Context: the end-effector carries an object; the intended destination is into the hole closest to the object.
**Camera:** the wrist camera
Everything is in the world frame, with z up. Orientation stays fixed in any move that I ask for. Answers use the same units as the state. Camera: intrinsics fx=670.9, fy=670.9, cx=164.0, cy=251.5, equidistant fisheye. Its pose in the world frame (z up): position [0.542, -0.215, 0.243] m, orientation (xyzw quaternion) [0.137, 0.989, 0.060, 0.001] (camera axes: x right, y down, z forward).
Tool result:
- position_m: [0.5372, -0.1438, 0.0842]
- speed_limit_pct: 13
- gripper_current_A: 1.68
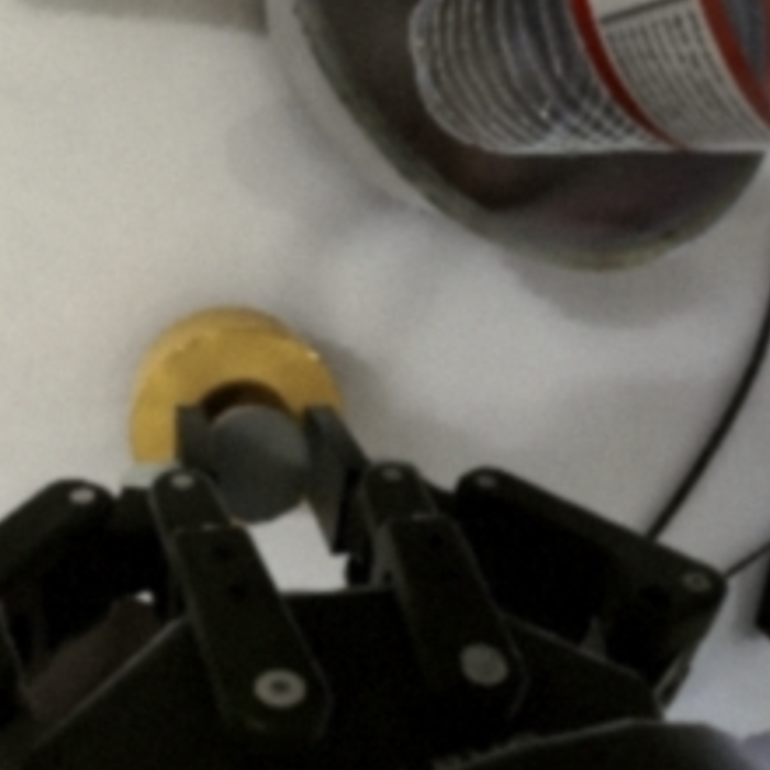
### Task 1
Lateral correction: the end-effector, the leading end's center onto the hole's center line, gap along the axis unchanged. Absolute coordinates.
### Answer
[0.5373, -0.1448, 0.0842]
